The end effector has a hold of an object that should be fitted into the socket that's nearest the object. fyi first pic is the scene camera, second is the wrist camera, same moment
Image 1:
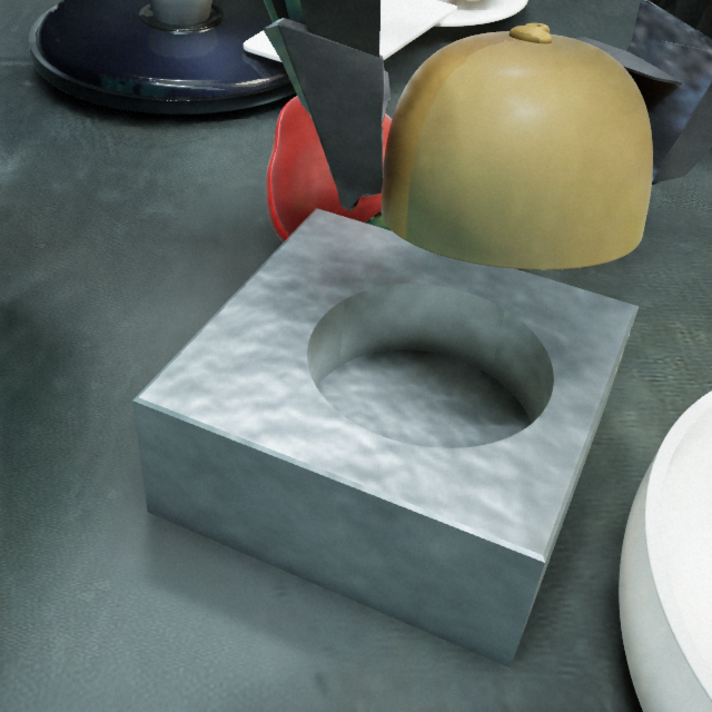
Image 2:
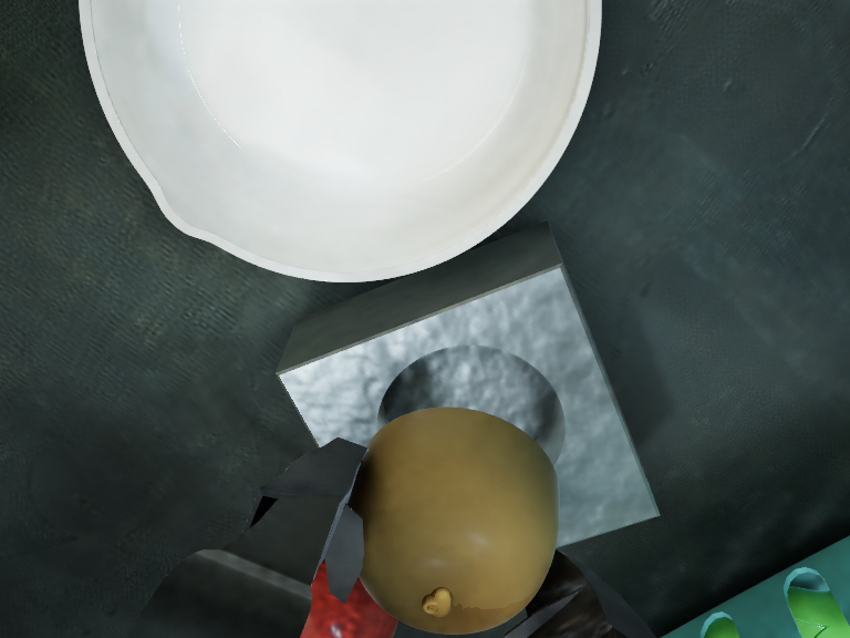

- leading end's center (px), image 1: (510, 220)
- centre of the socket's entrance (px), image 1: (431, 357)
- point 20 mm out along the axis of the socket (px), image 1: (443, 281)
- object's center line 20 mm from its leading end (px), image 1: (523, 109)
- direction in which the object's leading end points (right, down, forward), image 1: [-0.03, 0.87, 0.50]
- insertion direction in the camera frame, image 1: [-0.06, 0.75, 0.66]
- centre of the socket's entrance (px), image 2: (469, 431)
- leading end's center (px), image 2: (455, 483)
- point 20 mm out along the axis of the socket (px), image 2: (470, 474)
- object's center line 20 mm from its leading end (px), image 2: (445, 553)
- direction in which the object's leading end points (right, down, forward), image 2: [0.13, -0.56, 0.82]
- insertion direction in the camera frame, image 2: [0.03, -0.42, 0.91]
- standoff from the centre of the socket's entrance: 37.6 mm
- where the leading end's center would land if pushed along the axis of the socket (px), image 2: (455, 399)
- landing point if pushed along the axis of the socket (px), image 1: (478, 375)
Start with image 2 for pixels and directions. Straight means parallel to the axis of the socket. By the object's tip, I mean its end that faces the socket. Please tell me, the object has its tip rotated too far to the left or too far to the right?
Too far to the right.
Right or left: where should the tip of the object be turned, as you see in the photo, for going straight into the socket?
left
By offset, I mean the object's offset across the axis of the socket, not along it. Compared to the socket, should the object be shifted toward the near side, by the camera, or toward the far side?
Toward the far side, 10.0 mm.
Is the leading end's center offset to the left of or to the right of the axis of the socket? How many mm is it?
left, 3.5 mm
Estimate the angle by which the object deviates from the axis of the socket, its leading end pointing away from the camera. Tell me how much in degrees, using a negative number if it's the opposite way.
-10
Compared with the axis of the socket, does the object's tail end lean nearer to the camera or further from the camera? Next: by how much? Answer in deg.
further, 10°
